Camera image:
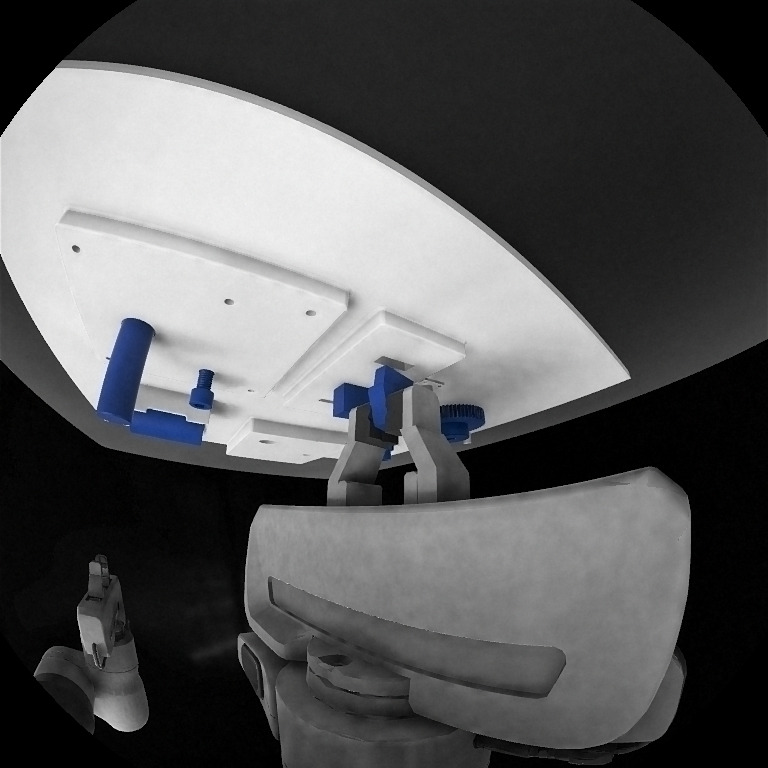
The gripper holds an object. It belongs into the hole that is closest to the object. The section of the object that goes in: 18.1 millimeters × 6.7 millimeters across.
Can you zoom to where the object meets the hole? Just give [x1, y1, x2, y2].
[340, 330, 440, 430]
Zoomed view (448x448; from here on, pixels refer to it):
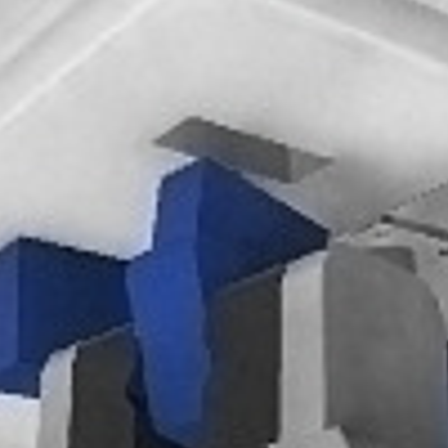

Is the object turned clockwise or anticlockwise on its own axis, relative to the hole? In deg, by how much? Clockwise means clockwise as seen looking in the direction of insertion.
clockwise, 7°

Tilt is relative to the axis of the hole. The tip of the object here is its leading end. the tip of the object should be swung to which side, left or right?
left

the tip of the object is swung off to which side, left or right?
right

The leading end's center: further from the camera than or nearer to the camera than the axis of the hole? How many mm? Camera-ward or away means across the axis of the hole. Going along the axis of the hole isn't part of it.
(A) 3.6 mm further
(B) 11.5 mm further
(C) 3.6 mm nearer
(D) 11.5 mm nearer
C

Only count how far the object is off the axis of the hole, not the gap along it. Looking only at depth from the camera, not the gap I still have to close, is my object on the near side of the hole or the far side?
It's on the near side.

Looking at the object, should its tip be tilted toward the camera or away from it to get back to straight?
toward

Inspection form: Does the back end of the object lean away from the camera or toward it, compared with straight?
The back end leans 8° toward the camera.

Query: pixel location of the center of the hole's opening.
(244, 153)

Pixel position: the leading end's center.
(246, 205)

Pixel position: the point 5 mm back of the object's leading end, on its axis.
(242, 247)

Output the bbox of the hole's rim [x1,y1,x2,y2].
[148, 117, 336, 186]

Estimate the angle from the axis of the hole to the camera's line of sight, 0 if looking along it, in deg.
64°

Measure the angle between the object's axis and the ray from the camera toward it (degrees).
59°

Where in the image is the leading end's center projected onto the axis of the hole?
(247, 219)

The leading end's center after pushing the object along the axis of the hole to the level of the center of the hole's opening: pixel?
(243, 138)
